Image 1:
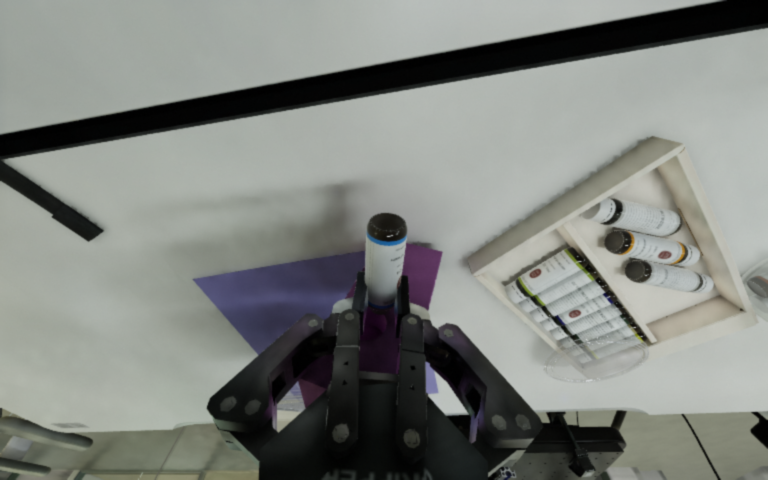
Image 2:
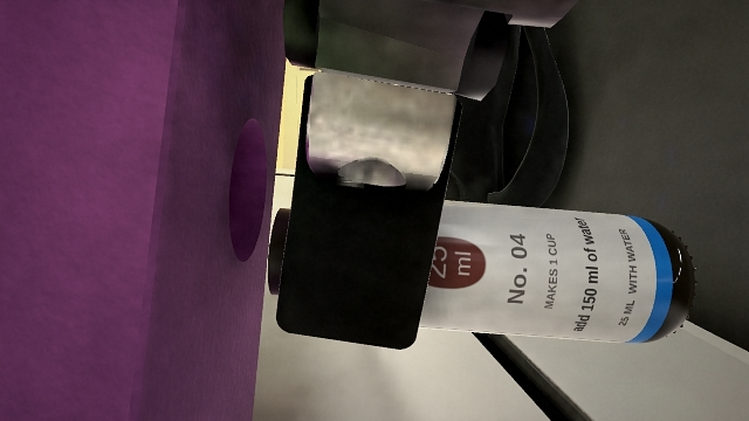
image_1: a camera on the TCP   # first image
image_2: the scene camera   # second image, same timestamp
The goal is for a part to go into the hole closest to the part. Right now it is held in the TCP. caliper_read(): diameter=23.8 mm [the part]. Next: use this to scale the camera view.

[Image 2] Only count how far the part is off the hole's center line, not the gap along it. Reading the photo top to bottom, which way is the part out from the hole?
Toward the bottom

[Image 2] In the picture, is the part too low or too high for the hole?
It's too low in the picture.

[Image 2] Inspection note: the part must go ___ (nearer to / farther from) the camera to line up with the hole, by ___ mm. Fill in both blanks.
Farther from, 6.6 mm

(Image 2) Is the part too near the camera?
Yes

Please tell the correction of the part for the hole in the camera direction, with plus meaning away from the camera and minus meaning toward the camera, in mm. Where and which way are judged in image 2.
+6.6 mm
